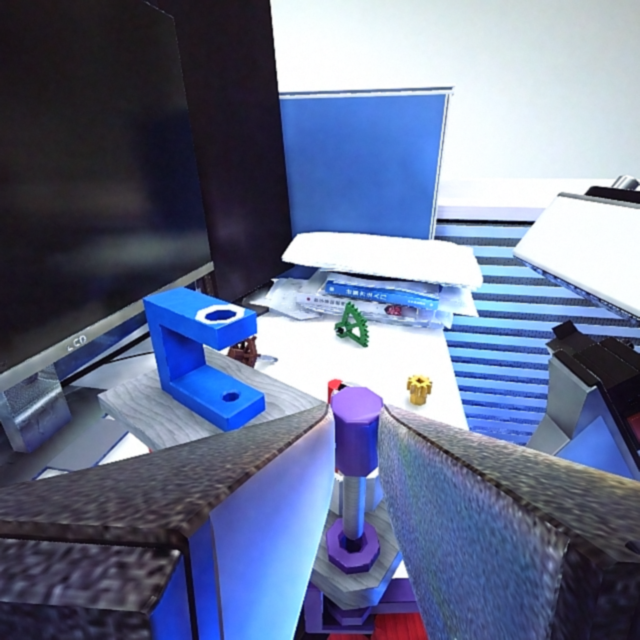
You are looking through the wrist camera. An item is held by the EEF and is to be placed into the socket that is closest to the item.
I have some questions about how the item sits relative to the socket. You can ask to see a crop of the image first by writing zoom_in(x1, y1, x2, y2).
zoom_in(310, 460, 420, 570)
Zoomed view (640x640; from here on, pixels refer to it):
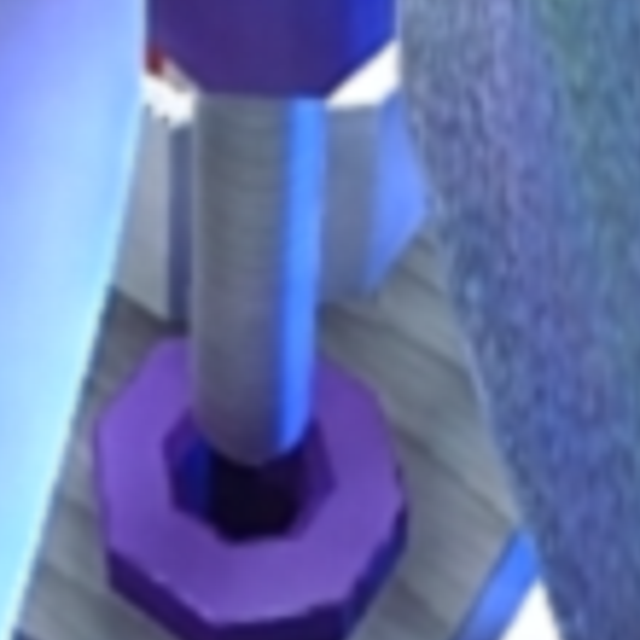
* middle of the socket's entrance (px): [247, 463]
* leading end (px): [248, 433]
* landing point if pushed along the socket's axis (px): [247, 454]
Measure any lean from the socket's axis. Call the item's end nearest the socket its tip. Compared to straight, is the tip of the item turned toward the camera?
No
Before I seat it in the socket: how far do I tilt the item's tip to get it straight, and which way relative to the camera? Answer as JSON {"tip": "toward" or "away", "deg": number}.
{"tip": "toward", "deg": 7.8}
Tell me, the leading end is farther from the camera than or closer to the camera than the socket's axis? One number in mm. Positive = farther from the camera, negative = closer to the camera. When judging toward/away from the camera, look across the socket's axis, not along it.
1
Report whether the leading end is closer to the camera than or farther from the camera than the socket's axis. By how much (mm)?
farther, 1 mm
